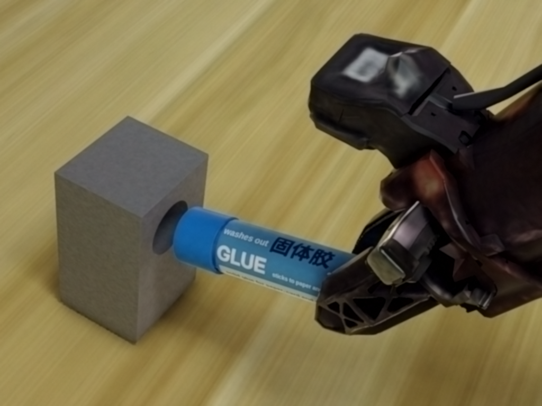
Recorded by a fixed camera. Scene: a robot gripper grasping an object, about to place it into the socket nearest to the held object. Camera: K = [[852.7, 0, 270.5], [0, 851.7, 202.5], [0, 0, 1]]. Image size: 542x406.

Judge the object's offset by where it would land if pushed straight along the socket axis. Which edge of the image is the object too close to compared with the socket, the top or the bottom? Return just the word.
top
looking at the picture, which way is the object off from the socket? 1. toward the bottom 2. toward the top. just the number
2
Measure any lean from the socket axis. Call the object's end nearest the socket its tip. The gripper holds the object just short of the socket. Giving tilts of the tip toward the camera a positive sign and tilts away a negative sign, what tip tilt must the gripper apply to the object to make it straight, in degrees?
+11.8°
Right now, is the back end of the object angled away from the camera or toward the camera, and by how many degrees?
Toward the camera, 11.8 degrees
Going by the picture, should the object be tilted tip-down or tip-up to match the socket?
tip-up
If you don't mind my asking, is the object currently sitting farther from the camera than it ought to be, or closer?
closer
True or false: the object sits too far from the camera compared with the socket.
False
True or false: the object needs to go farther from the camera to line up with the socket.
True
